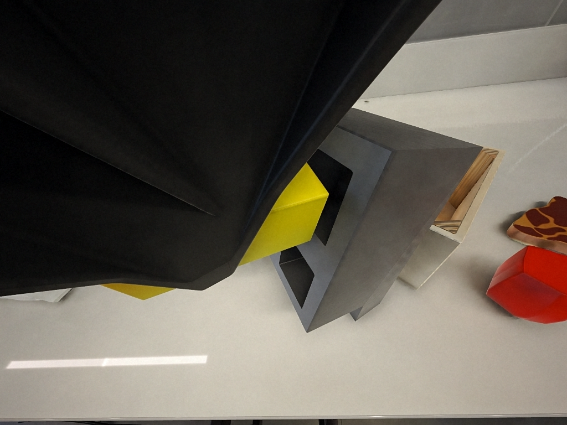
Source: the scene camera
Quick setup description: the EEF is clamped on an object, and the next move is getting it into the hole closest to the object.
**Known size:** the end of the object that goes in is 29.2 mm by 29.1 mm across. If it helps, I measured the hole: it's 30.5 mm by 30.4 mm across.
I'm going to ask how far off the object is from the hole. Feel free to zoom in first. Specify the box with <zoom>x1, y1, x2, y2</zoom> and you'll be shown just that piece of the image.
<zoom>250, 90, 450, 290</zoom>
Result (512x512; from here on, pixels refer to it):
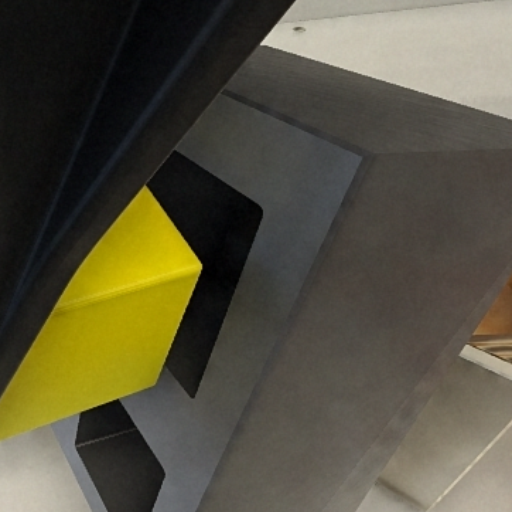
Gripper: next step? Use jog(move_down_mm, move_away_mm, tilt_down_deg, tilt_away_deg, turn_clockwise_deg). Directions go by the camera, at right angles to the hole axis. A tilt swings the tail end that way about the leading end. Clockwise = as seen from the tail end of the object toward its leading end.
jog(0.5, -1.5, -8, -7, -15)
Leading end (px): (130, 259)
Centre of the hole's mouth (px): (161, 258)
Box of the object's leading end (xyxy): [85, 115, 207, 386]
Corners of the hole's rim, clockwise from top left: (131, 121), (265, 208), (193, 401), (102, 286)
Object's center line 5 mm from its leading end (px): (99, 268)
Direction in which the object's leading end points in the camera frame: [0.92, -0.28, 0.27]
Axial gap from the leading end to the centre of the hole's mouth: 0.005 m
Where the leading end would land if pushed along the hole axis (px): (156, 255)
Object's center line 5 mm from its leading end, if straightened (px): (100, 263)
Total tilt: 10°
